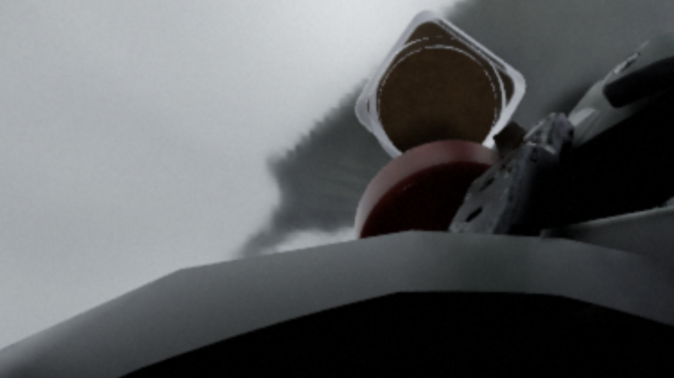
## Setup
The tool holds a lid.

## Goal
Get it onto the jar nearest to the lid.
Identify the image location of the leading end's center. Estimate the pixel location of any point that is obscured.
(446, 225)
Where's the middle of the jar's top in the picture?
(437, 107)
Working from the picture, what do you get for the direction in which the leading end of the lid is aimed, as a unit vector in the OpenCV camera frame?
[-0.18, -0.36, 0.92]
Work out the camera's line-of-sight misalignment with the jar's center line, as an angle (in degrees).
6°
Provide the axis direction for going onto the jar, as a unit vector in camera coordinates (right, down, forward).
[0.00, -0.19, 0.98]
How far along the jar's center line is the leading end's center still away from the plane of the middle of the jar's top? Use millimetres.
Hard to tell from nearly end-on: about 14 to 32 mm. A look from the side would help.
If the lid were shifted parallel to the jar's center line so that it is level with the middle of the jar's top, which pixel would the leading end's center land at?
(448, 198)
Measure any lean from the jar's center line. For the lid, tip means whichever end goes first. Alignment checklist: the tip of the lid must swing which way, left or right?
right
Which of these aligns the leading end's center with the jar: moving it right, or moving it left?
left
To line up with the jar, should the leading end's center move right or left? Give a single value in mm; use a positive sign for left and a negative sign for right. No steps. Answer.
2.8
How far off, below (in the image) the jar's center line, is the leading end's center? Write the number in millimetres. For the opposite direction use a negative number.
26.0
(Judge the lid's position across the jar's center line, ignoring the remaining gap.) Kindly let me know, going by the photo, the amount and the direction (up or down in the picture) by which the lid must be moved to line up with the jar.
Up, 26.0 mm
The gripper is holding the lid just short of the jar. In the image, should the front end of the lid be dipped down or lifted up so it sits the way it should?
down
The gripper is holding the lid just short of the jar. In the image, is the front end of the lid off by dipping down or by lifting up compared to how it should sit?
up
